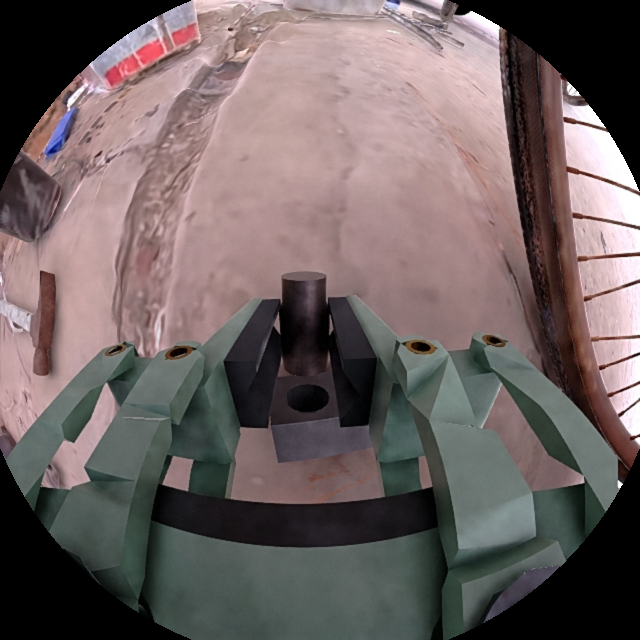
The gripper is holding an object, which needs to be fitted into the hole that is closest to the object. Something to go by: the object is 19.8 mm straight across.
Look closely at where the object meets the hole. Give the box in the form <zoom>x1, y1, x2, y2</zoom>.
<zoom>180, 180, 440, 440</zoom>
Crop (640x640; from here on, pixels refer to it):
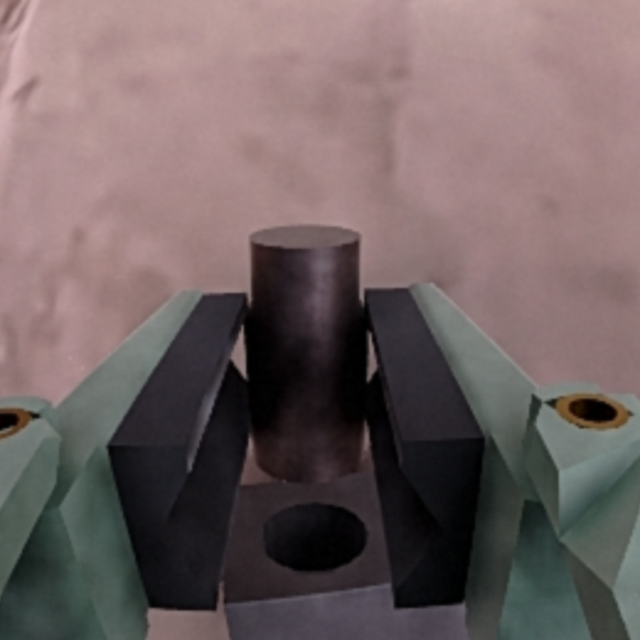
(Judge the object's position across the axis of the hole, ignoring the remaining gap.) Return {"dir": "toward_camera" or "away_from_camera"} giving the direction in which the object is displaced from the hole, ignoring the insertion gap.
{"dir": "toward_camera"}
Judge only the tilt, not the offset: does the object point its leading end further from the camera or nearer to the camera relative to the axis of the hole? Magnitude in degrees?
1° further
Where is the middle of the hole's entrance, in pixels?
(313, 535)
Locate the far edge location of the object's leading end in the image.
(308, 422)
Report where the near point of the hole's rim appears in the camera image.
(315, 572)
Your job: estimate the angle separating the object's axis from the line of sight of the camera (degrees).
57
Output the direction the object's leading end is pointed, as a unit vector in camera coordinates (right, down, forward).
[-0.01, 0.92, 0.38]
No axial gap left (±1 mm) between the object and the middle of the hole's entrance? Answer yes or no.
no
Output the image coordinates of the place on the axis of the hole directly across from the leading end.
(310, 424)
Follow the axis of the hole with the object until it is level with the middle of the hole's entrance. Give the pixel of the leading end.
(313, 565)
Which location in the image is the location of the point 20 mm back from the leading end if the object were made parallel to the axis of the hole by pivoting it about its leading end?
(305, 344)
